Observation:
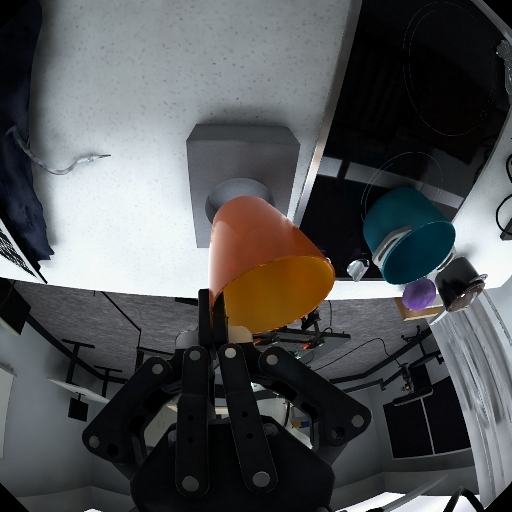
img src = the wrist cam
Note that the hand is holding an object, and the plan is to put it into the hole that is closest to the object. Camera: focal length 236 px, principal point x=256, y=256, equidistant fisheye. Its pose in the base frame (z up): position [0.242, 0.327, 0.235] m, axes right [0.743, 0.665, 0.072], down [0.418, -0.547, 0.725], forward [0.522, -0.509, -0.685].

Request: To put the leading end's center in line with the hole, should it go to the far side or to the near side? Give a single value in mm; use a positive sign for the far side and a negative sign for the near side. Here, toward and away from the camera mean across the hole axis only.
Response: 8.4
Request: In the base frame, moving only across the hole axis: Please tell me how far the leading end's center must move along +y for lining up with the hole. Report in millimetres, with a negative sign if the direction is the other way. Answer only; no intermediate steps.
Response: -7.7
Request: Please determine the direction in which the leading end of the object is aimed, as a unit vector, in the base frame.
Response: [-0.17, -0.14, -0.98]
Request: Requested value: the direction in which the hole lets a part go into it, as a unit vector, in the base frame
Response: [0.00, 0.00, -1.00]
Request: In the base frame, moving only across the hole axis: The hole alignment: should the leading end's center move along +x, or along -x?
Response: +x
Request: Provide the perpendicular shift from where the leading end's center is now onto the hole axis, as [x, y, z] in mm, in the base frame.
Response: [4.0, -7.7, 0.0]
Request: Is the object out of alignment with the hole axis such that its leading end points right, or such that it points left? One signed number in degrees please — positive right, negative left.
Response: -13
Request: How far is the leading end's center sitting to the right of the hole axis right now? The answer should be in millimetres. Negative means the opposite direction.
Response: 2.1
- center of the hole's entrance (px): x=240, y=209
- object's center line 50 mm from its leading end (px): x=261, y=266
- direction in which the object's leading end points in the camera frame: [-0.29, -0.70, 0.65]
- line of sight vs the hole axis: 35 deg
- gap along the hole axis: 29.4 mm
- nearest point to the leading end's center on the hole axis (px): x=241, y=229
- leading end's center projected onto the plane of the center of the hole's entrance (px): x=242, y=201
